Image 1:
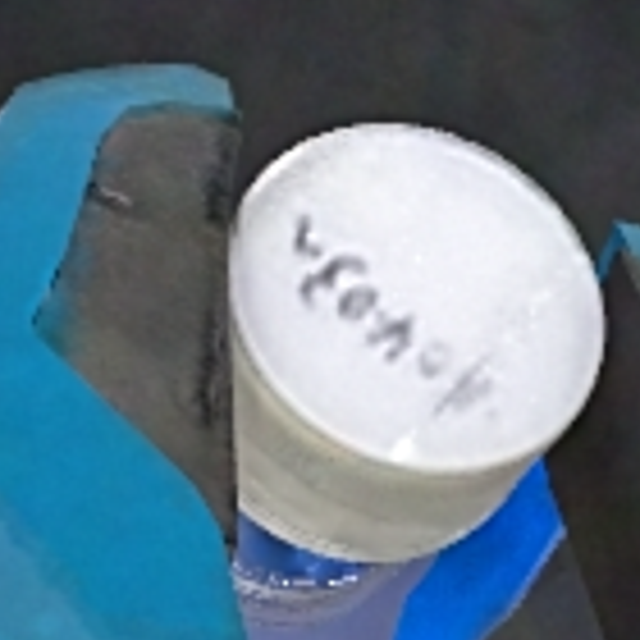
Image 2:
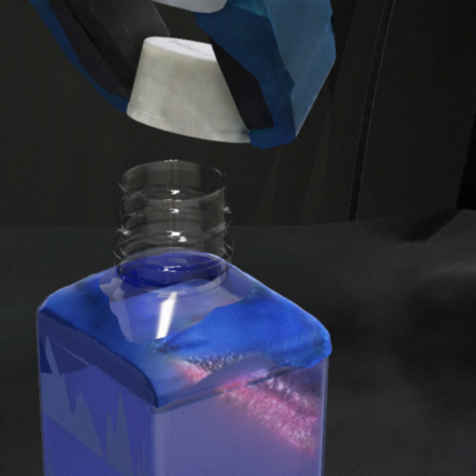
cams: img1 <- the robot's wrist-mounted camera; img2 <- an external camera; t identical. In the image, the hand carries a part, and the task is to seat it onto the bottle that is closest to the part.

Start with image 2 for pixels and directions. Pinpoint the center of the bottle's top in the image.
(172, 178)
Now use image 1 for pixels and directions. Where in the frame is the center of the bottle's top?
(305, 454)
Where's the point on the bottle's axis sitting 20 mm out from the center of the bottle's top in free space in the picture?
(323, 430)
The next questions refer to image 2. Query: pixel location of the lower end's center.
(192, 125)
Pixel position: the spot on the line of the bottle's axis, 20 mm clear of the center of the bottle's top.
(172, 117)
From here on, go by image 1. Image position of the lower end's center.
(359, 385)
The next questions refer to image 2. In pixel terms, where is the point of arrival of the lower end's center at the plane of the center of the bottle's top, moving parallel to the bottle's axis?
(192, 173)
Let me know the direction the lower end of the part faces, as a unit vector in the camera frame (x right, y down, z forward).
[-0.20, 0.95, 0.22]
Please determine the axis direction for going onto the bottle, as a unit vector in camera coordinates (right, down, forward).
[-0.01, 0.91, 0.42]
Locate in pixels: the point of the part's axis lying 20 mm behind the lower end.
(205, 61)
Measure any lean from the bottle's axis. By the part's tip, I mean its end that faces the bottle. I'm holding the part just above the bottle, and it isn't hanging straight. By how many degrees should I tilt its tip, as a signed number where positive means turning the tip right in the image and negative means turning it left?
12°
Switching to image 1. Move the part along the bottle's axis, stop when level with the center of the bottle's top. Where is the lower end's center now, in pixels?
(342, 408)
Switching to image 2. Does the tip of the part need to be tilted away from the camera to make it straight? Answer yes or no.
yes
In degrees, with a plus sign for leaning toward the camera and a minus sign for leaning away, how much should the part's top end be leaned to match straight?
+11°
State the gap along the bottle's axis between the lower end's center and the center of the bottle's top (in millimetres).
15.7 mm
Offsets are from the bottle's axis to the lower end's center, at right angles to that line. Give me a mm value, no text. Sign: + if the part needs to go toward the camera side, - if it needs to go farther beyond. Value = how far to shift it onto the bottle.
4.1
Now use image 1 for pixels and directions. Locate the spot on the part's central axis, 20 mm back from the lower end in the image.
(412, 301)
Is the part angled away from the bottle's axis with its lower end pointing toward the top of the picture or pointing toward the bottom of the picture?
down
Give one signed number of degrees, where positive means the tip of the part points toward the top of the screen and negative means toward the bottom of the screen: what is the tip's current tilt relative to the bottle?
-14
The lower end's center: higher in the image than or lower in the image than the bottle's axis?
higher
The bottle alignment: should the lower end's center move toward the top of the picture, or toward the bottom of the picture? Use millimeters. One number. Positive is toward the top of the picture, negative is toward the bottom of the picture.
-5.8
